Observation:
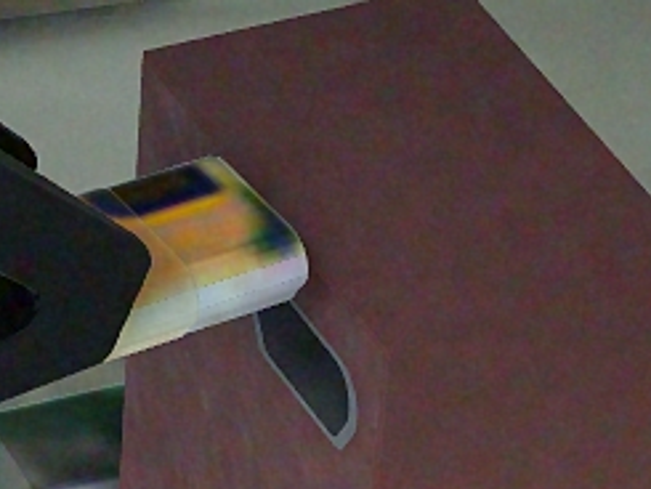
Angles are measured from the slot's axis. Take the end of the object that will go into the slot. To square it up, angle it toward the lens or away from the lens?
Toward the lens

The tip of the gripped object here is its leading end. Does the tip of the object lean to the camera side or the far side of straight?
It leans to the far side, by 4°.

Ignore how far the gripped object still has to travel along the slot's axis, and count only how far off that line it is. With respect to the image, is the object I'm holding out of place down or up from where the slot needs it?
up

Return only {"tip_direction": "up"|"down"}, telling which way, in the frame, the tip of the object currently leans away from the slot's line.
{"tip_direction": "up"}

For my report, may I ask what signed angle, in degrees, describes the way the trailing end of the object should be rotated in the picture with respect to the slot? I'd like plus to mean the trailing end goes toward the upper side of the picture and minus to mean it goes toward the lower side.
+4°

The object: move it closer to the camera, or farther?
Farther
